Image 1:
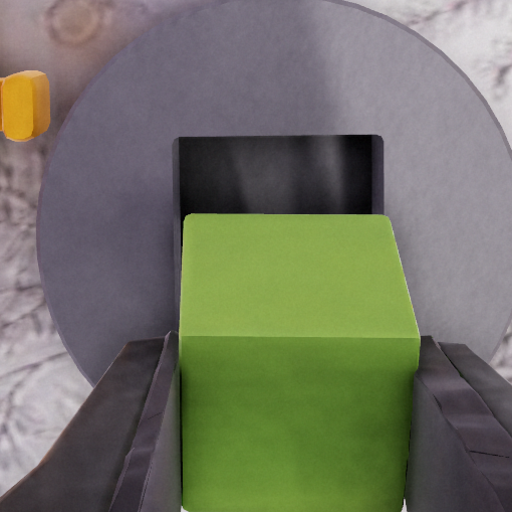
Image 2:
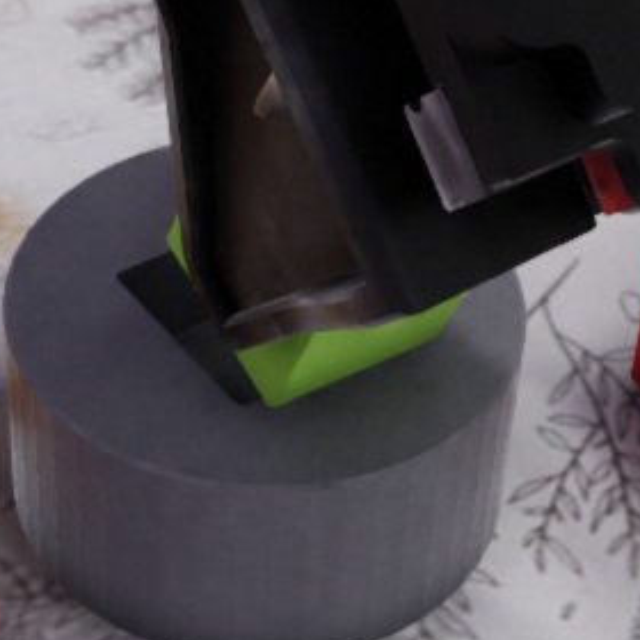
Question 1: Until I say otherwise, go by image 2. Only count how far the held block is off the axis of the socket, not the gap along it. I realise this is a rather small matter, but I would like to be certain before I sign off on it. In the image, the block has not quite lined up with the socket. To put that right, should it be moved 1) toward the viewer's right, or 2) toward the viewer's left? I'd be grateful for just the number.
2
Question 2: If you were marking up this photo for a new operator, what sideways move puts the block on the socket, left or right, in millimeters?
Left, 4.0 mm
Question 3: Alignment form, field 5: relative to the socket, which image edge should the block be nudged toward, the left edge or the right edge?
Left edge
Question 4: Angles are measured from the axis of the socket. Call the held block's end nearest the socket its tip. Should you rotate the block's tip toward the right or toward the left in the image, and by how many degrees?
Toward the right, 13.8°
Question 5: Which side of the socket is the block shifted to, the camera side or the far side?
The camera side, 4.6 mm.
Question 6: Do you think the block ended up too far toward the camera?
Yes
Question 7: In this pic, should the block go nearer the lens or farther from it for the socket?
Farther
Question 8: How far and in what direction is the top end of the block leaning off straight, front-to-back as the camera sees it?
16.4° toward the camera
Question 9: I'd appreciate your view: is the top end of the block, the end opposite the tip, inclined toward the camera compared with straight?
Yes
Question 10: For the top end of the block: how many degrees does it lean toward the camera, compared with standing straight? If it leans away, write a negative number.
+16.4°
